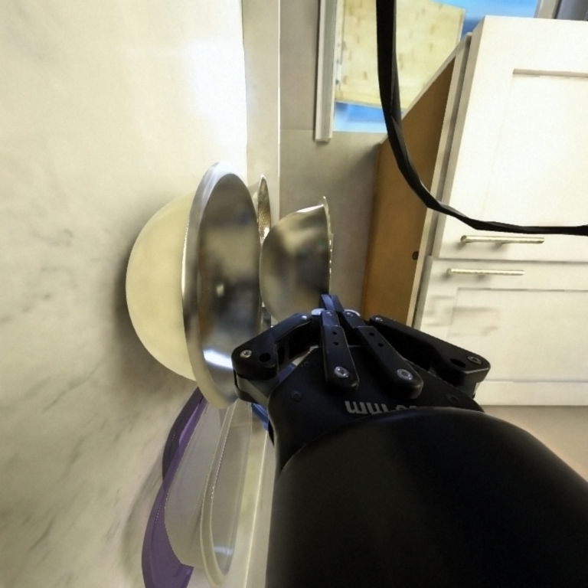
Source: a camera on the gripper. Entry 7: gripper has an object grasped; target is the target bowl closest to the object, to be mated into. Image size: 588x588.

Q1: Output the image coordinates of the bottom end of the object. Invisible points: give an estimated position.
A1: [264, 273]

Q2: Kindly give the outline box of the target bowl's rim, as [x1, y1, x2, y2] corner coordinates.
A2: [188, 183, 257, 388]

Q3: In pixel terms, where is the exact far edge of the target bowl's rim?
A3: [257, 285]

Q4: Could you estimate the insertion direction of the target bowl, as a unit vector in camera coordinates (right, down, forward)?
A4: [-1.00, -0.02, -0.02]

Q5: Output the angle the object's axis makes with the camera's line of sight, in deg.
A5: 81

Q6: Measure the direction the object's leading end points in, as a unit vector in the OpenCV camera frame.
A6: [-1.00, -0.02, -0.01]

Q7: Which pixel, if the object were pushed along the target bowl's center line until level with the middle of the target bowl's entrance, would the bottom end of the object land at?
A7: [242, 272]
